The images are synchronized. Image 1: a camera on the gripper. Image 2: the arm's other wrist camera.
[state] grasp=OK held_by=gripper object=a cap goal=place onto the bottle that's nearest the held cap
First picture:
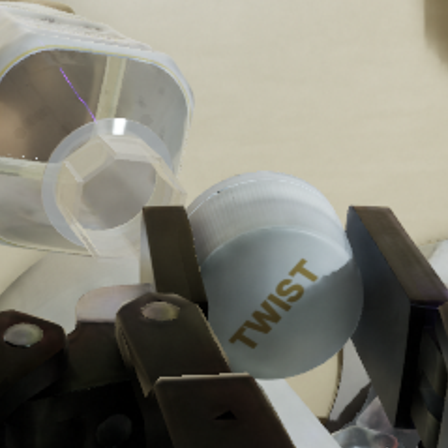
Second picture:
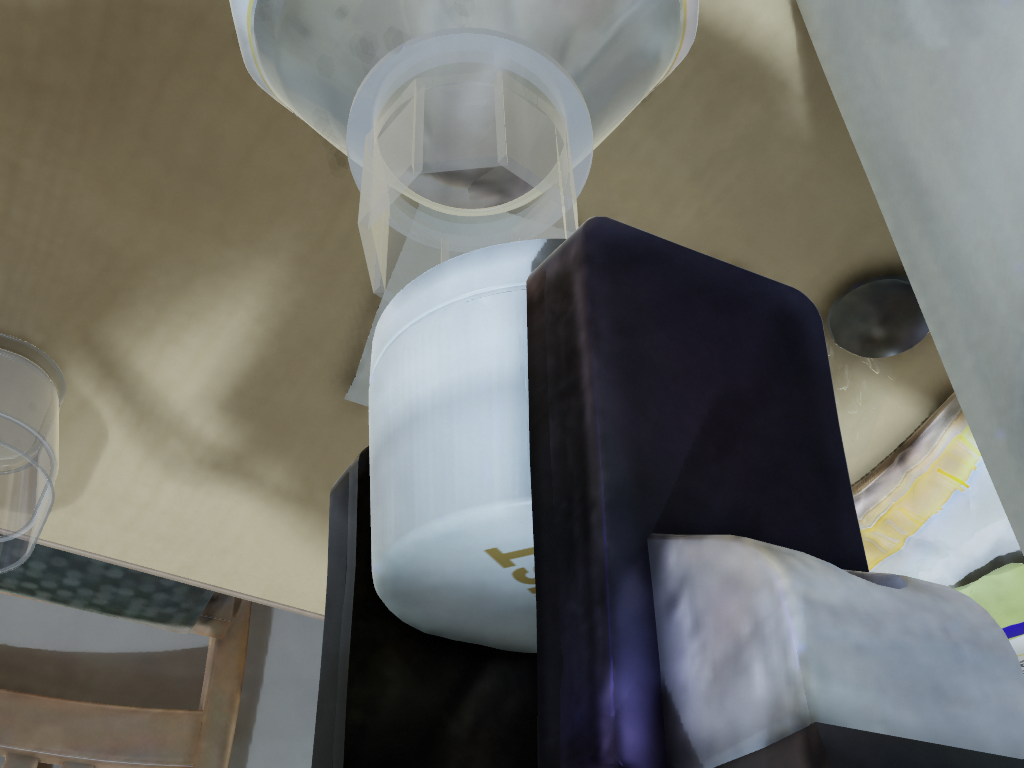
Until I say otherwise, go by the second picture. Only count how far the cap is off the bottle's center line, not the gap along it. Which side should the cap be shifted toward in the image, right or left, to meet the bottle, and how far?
Left, 6.9 mm
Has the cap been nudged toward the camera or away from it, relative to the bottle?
Toward it
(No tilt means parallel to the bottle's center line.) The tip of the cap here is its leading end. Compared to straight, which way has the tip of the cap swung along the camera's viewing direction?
Toward the camera
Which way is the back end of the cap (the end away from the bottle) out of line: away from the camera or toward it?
Away from the camera
